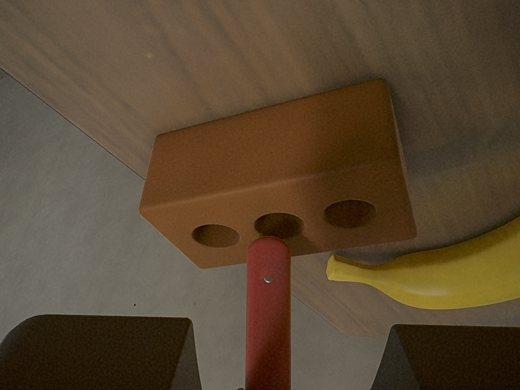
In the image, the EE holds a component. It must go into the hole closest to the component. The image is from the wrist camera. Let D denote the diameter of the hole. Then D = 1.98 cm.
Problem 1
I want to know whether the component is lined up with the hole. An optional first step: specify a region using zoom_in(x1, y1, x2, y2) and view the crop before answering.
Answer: zoom_in(160, 120, 410, 370)
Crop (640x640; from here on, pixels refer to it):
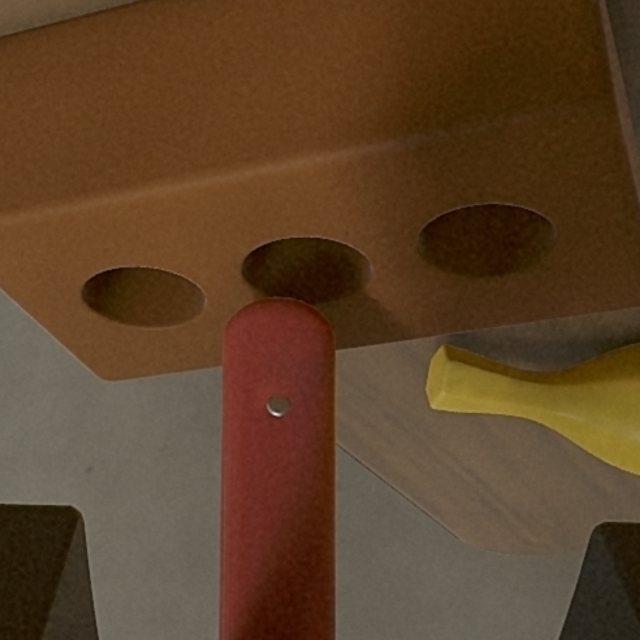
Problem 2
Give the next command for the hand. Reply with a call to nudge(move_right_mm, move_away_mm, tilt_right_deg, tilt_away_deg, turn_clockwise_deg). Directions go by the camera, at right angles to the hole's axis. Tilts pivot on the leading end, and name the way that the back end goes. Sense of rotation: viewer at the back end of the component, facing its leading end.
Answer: nudge(4.1, -0.1, -1, -4, 0)
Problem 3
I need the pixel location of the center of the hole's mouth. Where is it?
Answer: (306, 272)
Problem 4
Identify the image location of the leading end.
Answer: (279, 306)
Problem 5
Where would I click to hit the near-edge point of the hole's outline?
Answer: (308, 237)
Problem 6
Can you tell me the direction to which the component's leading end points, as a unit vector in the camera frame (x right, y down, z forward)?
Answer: [0.02, -0.86, 0.52]
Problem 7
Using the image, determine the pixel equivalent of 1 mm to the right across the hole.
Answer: 6.5
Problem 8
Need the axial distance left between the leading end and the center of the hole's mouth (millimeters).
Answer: 6.0
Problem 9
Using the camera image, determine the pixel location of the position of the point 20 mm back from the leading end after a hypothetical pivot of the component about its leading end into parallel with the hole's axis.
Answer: (276, 429)
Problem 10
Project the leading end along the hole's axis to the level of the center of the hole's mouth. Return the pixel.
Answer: (280, 272)
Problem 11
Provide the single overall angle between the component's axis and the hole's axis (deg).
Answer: 4
